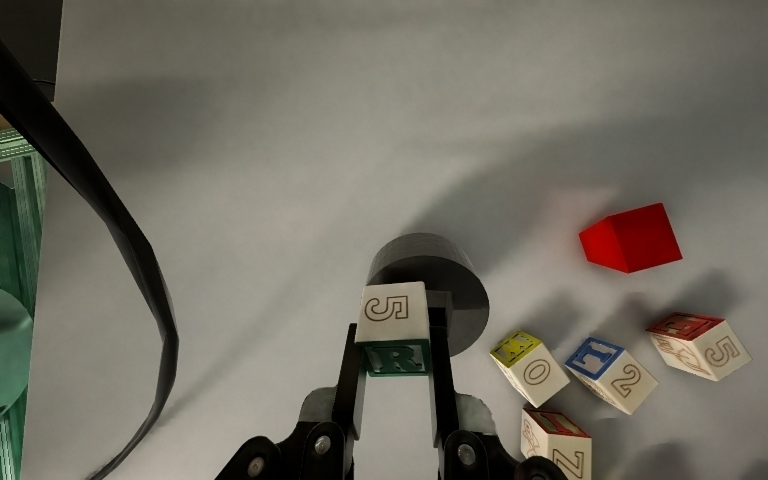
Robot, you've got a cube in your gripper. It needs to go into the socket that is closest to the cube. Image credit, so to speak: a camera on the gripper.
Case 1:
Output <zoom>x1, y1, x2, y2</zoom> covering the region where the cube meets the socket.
<zoom>280, 160, 500, 380</zoom>
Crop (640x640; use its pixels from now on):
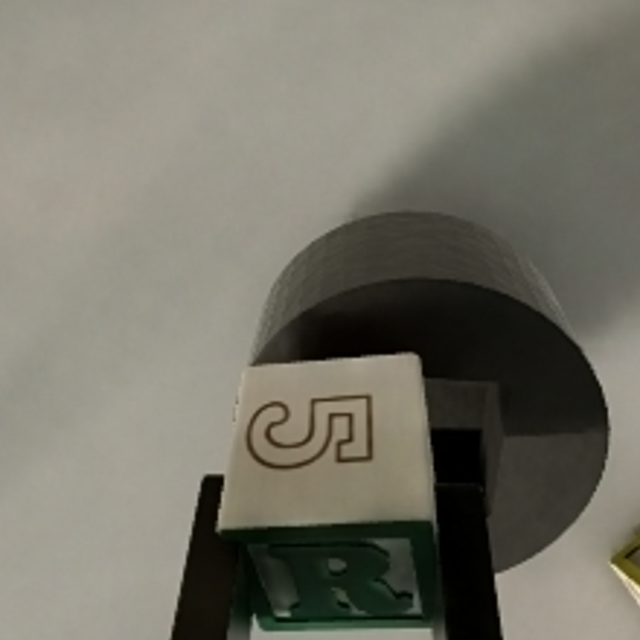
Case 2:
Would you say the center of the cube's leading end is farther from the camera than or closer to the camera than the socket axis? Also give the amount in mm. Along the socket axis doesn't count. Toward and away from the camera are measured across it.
Closer, 12.5 mm
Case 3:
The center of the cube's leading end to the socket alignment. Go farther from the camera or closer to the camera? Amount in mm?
Farther, 12.5 mm
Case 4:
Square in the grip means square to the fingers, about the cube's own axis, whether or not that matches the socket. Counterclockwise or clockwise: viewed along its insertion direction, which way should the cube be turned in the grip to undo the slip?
It should be turned clockwise in the grip.
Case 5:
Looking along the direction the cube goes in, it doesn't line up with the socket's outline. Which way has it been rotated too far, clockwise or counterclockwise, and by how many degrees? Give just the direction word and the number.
counterclockwise 10.9
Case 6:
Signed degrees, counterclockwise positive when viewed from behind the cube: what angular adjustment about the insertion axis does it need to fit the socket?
-10.9
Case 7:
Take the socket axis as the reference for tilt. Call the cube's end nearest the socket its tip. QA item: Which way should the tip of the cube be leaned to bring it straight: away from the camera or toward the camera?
The tip should be leaned 15.2° away from the camera.
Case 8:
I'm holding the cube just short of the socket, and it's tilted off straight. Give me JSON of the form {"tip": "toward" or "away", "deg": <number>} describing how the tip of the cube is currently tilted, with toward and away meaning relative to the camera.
{"tip": "toward", "deg": 15.2}
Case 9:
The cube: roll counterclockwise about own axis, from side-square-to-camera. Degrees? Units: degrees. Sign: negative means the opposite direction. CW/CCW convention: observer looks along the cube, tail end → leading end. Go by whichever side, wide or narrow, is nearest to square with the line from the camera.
10.0
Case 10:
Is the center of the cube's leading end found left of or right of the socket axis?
Left
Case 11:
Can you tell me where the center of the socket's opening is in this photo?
(417, 448)
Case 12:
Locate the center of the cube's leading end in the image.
(341, 415)
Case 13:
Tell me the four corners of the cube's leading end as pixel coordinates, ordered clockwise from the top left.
(239, 364), (419, 349), (434, 462), (276, 471)
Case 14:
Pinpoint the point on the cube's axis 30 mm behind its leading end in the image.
(336, 578)
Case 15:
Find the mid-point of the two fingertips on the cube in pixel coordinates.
(340, 517)
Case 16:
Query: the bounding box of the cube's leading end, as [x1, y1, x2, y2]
[239, 349, 434, 471]
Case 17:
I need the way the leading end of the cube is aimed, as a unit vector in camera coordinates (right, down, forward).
[0.07, -0.60, 0.80]
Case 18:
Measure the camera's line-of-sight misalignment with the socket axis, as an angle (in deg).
37.7°
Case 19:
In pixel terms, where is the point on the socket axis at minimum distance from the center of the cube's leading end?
(419, 472)
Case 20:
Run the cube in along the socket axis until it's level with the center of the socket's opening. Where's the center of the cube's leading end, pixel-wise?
(342, 393)
